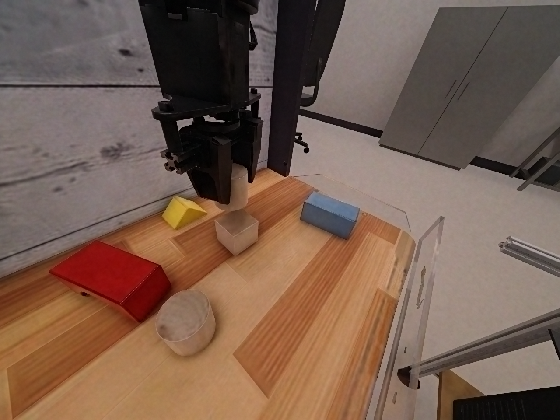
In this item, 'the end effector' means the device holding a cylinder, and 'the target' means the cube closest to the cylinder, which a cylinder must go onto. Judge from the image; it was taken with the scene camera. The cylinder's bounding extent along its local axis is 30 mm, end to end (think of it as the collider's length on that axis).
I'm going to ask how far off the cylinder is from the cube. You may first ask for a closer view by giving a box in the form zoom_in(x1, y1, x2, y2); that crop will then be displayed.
zoom_in(170, 160, 270, 260)
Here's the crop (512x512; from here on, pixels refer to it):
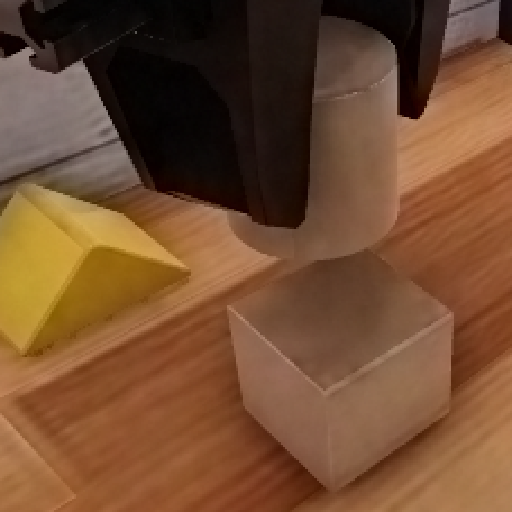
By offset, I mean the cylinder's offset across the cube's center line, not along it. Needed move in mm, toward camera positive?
5 mm
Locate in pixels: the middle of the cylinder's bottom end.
(314,209)
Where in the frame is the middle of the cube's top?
(341,307)
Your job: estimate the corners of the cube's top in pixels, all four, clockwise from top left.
(223,303), (356,236), (455,311), (323,393)
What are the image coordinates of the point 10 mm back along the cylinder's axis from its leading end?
(310,161)
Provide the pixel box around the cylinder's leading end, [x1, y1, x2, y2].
[226, 163, 398, 261]
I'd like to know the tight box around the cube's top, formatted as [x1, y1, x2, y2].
[223, 236, 455, 393]
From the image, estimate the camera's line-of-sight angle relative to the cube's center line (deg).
47.1 deg
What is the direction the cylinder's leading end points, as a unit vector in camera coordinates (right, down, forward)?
[-0.11, 0.77, 0.63]
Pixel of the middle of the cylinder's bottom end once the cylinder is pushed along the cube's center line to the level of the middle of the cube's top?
(321,292)
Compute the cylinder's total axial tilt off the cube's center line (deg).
0.5 deg
